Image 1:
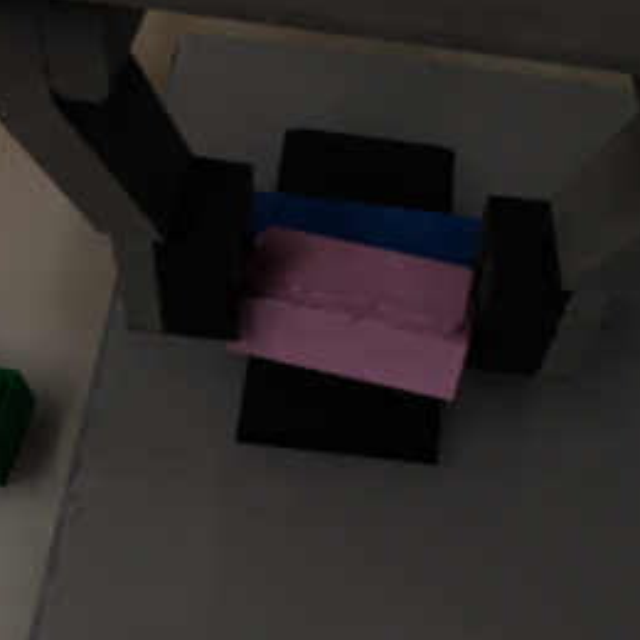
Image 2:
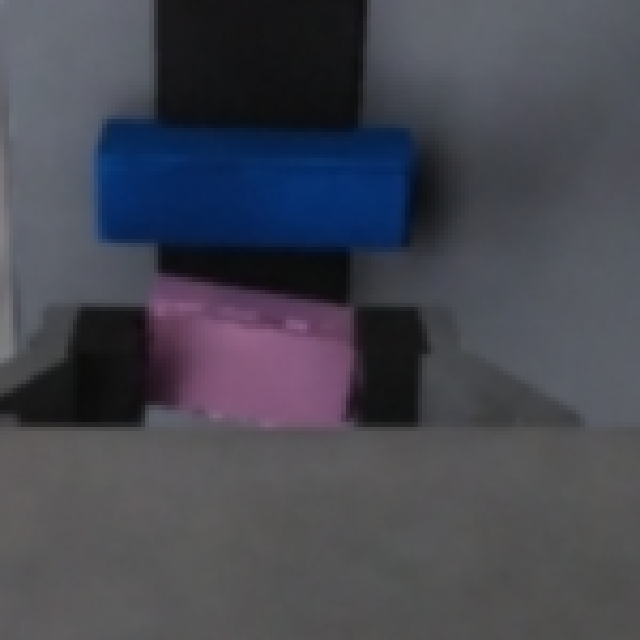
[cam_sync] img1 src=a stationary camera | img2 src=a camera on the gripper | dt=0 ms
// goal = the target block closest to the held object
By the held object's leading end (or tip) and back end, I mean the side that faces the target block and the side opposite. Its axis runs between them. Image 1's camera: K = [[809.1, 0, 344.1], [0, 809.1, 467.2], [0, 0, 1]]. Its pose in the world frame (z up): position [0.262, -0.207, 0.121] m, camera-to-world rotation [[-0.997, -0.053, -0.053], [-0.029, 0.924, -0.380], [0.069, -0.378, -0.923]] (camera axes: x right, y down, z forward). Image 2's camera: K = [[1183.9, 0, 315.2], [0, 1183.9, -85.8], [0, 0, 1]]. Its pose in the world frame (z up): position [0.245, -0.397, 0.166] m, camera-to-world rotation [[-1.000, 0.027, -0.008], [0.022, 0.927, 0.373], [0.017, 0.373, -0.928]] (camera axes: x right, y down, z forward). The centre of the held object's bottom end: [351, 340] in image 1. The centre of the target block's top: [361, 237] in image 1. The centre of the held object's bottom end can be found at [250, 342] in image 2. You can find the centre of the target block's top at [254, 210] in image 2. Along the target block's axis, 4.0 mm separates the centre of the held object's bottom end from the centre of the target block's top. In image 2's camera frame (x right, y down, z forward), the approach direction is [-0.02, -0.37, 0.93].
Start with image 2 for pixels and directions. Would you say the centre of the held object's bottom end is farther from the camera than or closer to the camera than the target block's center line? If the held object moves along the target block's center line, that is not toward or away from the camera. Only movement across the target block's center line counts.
Farther
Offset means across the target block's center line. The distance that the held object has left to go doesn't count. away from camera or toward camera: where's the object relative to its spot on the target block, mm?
away from camera, 21.4 mm
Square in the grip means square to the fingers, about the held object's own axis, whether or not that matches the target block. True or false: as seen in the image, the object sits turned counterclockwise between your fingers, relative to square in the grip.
False
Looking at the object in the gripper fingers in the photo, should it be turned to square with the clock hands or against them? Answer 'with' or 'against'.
against
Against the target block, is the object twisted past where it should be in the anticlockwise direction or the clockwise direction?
clockwise
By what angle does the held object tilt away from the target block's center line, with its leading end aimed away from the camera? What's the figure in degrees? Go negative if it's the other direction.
20
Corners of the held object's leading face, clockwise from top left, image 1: [259, 286], [466, 331], [453, 401], [226, 349]
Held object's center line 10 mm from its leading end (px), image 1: [359, 281]
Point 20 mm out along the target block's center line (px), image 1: [374, 143]
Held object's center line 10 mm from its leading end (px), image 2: [249, 368]
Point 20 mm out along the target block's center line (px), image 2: [250, 300]
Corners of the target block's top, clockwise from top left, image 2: [100, 166], [410, 175], [404, 252], [102, 244]
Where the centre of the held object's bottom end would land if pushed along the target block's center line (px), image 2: [251, 324]
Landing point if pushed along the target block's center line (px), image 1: [349, 354]
